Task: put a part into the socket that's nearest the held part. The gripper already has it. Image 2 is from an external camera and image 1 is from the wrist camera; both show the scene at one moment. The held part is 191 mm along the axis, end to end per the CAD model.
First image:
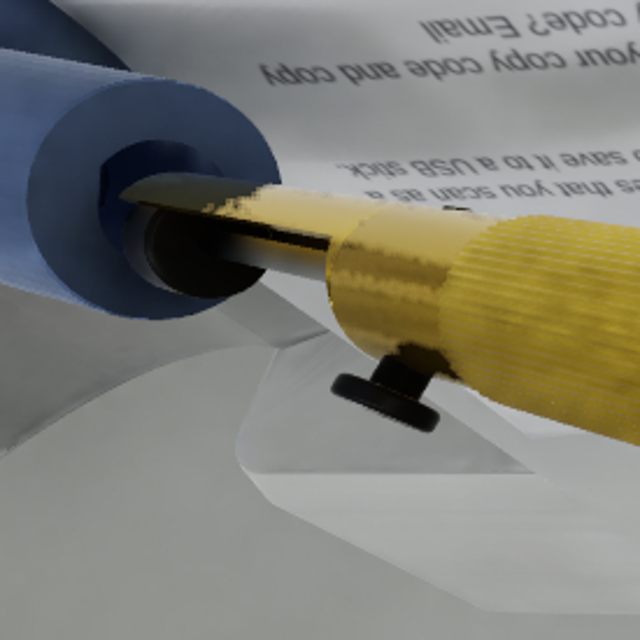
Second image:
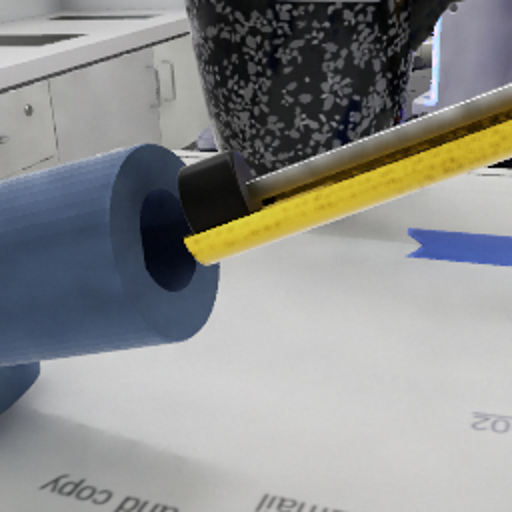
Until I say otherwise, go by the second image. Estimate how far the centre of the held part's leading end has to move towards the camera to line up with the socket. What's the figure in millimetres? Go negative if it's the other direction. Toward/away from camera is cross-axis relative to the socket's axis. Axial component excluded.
-1.8
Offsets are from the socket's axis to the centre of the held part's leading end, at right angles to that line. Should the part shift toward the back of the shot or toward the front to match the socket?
Toward the back
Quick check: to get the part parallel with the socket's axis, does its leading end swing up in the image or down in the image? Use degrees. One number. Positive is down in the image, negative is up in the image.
-8
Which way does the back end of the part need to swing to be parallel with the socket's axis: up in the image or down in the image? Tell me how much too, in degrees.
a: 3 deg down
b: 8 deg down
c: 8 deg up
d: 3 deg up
b
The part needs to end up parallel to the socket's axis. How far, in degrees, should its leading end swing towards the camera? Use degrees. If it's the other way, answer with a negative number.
-13
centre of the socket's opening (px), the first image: [166, 202]
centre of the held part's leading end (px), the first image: [186, 230]
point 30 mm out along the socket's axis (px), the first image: [310, 235]
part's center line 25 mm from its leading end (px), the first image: [257, 245]
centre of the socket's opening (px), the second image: [170, 240]
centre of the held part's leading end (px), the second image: [191, 219]
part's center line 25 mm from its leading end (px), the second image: [326, 169]
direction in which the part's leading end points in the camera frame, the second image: [-0.92, 0.34, 0.21]
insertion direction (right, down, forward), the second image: [-0.88, 0.19, 0.43]
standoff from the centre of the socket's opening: 6.2 mm
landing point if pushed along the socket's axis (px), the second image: [161, 225]
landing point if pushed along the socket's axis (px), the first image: [158, 223]
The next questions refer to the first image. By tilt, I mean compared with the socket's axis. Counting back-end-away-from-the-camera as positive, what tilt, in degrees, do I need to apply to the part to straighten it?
16 degrees
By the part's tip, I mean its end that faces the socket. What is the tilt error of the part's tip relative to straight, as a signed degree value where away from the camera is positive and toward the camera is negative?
+16°
